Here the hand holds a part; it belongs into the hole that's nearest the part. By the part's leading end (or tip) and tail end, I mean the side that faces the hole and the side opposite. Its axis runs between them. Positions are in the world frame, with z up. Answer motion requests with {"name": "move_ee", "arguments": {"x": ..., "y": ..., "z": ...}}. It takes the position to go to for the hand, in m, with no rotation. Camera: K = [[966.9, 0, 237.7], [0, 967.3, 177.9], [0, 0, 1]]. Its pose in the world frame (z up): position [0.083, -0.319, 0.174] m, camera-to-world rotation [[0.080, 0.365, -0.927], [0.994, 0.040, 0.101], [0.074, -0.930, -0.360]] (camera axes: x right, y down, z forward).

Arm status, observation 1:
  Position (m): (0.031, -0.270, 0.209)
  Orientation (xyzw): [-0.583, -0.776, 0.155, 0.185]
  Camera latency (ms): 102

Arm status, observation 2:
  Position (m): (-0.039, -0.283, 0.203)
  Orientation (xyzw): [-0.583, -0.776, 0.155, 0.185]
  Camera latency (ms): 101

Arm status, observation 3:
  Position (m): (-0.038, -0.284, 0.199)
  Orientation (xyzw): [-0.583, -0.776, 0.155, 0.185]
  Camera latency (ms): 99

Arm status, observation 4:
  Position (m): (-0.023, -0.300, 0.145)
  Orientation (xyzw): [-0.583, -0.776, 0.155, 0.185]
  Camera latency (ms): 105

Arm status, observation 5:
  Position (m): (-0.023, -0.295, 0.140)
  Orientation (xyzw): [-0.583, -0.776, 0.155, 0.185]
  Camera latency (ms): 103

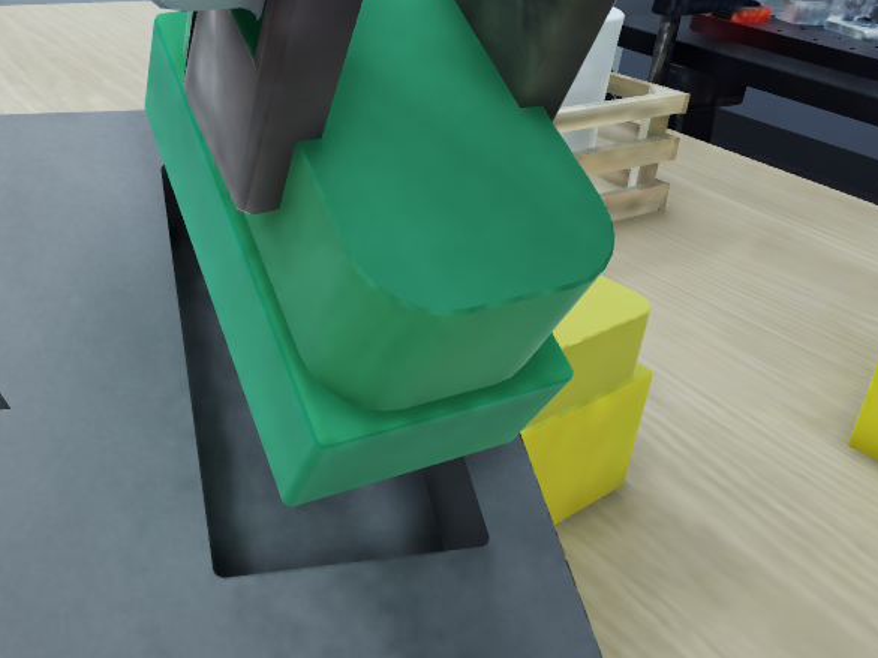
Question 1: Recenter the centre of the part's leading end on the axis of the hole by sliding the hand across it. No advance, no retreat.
{"name": "move_ee", "arguments": {"x": -0.020, "y": -0.294, "z": 0.138}}
